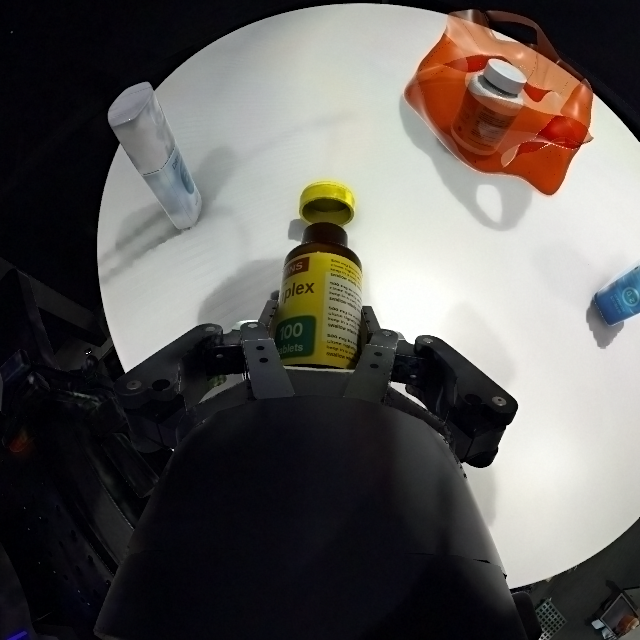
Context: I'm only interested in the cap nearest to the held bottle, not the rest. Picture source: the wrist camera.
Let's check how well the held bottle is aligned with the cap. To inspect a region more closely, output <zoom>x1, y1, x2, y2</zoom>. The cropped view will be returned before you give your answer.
<zoom>190, 120, 460, 390</zoom>
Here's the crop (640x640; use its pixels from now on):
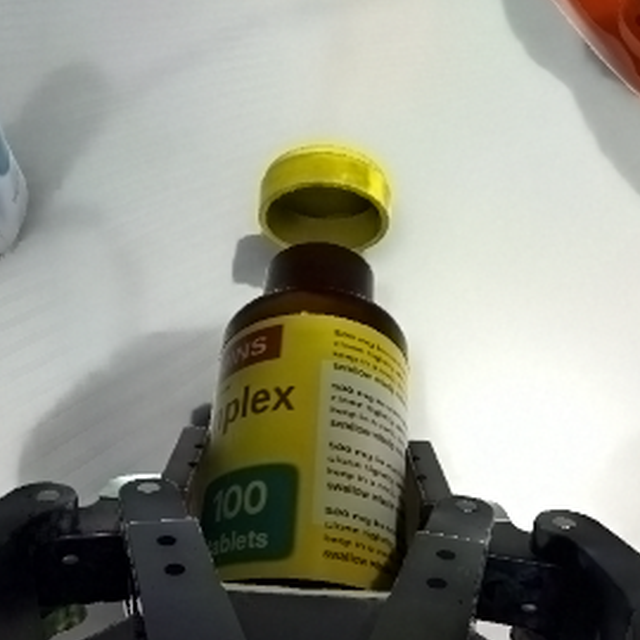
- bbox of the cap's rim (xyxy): [265, 185, 382, 252]
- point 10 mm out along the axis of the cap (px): [321, 248]
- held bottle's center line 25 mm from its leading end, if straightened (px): [314, 358]
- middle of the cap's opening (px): [323, 221]
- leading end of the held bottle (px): [319, 280]
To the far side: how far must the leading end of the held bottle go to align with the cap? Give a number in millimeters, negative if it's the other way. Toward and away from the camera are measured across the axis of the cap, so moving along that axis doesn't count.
2.5
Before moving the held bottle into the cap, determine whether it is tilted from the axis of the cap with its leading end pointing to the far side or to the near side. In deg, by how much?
11° to the far side
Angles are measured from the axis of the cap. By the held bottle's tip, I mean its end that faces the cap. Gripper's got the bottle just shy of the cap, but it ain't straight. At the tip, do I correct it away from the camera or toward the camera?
Toward
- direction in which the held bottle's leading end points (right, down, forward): [0.06, -0.89, 0.46]
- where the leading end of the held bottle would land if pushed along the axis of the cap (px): [323, 216]
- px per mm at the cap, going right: 3.3
